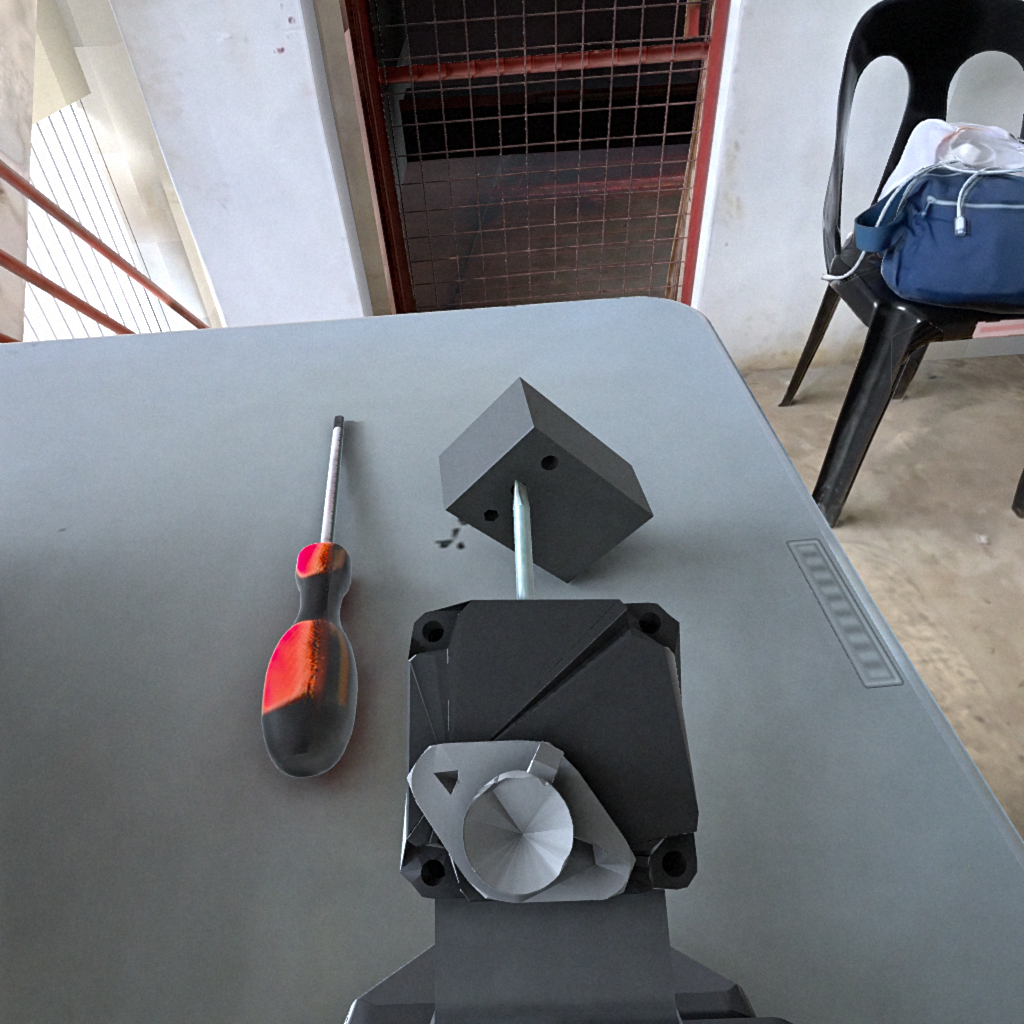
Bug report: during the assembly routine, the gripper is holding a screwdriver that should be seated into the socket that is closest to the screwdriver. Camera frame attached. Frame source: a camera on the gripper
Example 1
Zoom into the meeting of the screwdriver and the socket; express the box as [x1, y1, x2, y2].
[470, 440, 580, 550]
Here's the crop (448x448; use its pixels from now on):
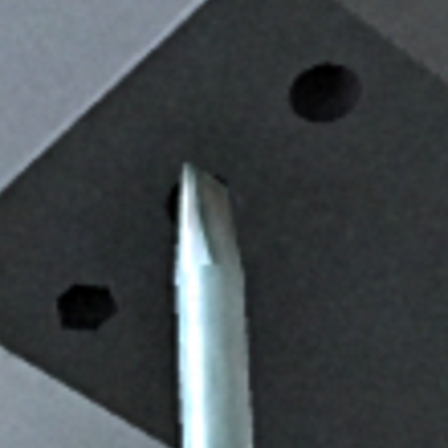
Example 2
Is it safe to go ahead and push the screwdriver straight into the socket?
No. Tilt the screwdriver's rear end 8 degrees to the right and 9 degrees toward the viewer, pivoting on its leading end. Shift the screwdriver 0.9 mm to the left and 4.8 mm away from the viewer. Then push it straight in.
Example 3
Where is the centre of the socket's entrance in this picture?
[201, 203]
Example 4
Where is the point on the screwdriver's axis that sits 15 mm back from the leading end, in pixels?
[211, 307]
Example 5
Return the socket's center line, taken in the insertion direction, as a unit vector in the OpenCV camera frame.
[-0.14, -0.65, 0.74]
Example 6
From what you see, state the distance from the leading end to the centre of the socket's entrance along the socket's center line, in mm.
2.2
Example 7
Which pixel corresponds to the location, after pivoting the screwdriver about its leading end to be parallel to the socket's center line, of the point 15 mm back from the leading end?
[230, 284]
